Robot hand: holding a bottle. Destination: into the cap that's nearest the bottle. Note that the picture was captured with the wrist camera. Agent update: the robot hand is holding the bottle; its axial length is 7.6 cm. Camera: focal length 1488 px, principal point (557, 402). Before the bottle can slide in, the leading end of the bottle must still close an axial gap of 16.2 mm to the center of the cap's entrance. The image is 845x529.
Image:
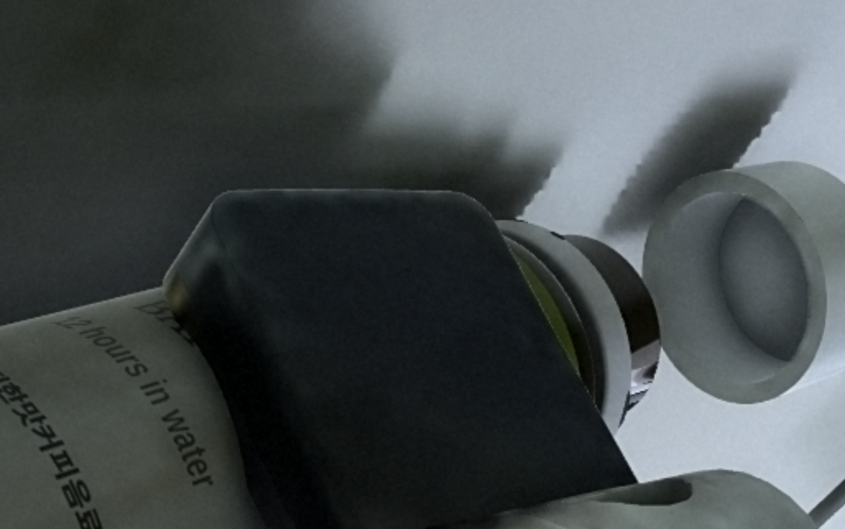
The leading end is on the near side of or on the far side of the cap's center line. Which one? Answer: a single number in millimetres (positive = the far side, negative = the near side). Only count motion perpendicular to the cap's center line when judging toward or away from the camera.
3
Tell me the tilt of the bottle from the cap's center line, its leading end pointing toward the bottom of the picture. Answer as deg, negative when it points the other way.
-3
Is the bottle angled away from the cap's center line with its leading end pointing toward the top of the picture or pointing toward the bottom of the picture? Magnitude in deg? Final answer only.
3° up
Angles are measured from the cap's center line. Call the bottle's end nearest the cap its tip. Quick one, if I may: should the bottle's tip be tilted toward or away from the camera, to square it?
Toward
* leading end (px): (582, 328)
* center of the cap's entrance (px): (729, 289)
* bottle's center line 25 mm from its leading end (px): (384, 402)
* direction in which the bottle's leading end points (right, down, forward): [0.59, -0.26, 0.77]
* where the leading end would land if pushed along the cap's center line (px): (704, 295)
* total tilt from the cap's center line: 9°
